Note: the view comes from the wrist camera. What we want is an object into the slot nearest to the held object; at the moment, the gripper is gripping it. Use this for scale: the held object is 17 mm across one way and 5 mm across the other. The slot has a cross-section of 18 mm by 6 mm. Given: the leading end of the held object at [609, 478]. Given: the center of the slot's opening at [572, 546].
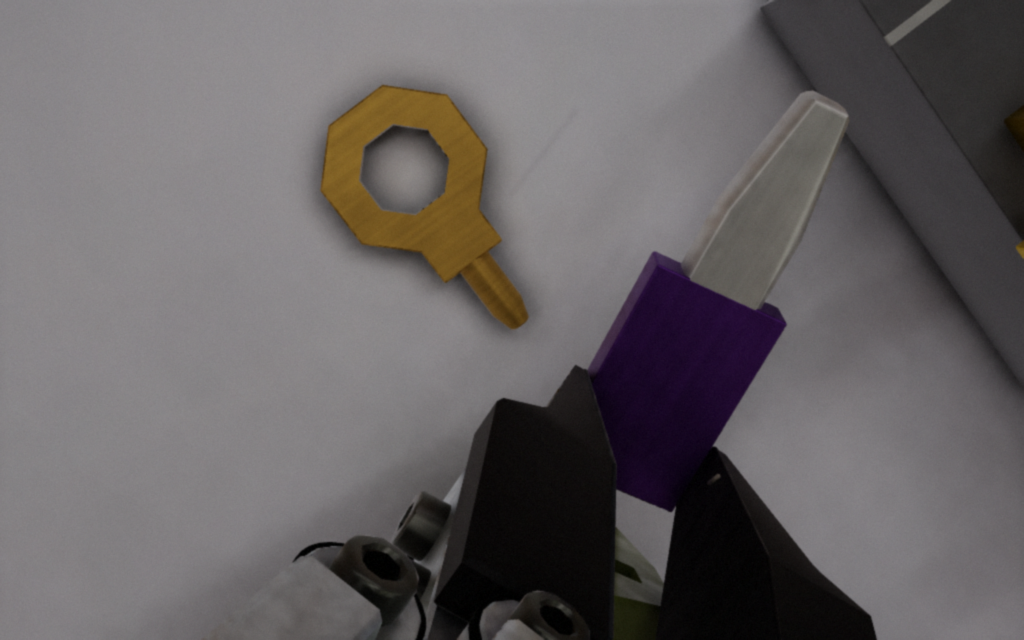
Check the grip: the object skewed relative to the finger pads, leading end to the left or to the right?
Right

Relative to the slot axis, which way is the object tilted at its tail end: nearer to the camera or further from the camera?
Nearer

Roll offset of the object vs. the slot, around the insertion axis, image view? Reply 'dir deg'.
ccw 3

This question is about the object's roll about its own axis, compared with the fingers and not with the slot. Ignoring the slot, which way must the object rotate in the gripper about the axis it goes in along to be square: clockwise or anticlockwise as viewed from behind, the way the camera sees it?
clockwise

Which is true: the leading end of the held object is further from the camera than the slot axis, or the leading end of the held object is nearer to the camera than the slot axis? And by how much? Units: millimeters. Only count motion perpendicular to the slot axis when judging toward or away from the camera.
4.1 mm further

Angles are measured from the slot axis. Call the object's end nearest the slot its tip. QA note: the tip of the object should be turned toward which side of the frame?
Right

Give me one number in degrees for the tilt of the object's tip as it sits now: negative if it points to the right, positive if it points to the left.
+4°

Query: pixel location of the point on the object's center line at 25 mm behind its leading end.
[707, 308]

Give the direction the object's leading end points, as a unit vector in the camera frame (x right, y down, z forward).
[-0.43, 0.83, 0.34]

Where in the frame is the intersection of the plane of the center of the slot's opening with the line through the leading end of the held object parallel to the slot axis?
[578, 540]

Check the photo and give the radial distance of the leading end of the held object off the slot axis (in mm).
4.1
